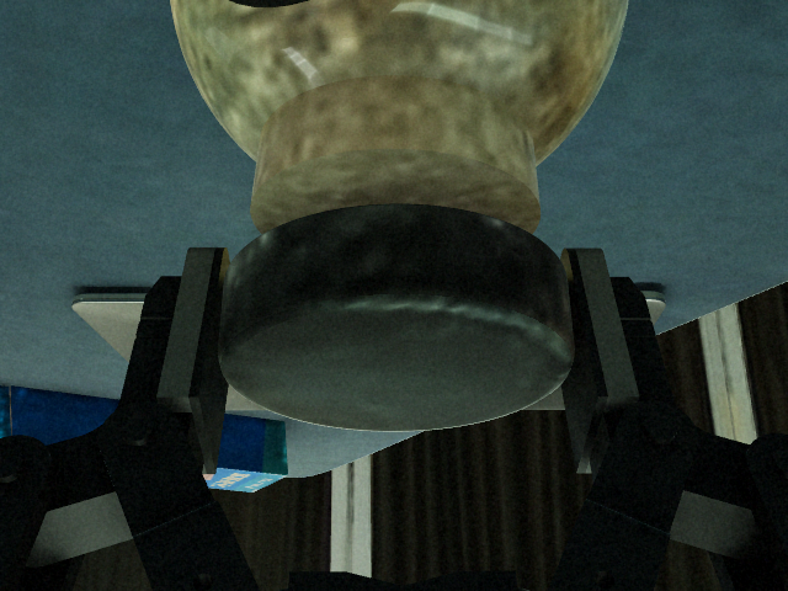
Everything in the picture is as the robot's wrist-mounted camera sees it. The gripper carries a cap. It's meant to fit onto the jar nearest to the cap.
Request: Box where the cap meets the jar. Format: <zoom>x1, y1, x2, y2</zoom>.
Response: <zoom>110, 0, 590, 480</zoom>
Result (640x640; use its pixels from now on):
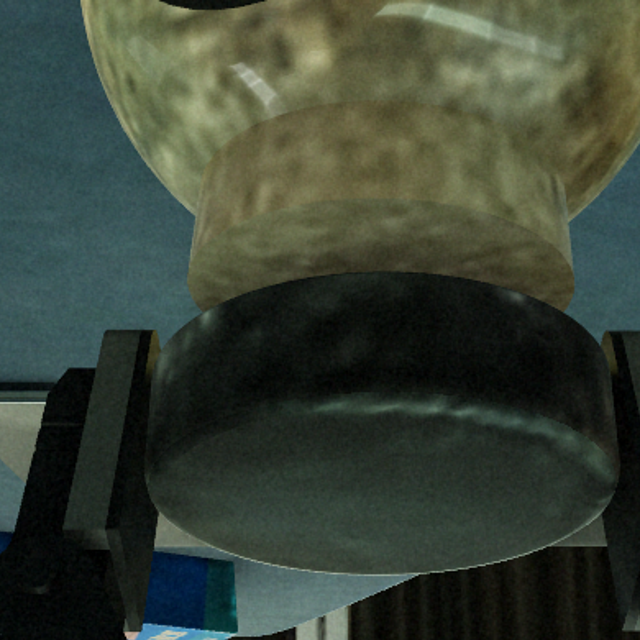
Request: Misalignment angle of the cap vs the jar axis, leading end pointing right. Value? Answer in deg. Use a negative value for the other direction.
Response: -1
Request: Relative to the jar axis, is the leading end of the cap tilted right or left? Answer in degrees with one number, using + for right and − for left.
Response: -1
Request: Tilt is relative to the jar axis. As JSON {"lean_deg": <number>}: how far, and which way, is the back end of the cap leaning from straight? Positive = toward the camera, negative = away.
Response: {"lean_deg": 7}
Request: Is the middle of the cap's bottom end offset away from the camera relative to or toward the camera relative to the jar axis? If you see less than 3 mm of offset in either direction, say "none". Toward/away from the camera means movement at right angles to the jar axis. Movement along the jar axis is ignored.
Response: Away
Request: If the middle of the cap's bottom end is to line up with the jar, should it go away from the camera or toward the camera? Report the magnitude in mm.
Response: 7.2 mm toward
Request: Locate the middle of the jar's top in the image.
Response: (381, 294)
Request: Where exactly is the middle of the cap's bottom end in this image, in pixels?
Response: (381, 393)
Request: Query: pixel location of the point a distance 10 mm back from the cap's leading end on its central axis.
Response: (381, 457)
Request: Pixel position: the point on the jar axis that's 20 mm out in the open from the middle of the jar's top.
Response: (379, 428)
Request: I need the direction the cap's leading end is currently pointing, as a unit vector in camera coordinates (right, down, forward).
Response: [-0.01, -0.89, 0.46]
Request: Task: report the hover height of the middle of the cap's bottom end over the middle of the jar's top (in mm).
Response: 12.3
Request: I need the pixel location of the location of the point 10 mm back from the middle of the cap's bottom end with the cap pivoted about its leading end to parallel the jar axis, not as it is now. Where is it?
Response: (380, 460)
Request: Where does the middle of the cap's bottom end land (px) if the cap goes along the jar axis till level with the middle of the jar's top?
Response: (382, 315)
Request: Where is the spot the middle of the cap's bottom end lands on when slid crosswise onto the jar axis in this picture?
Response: (379, 375)
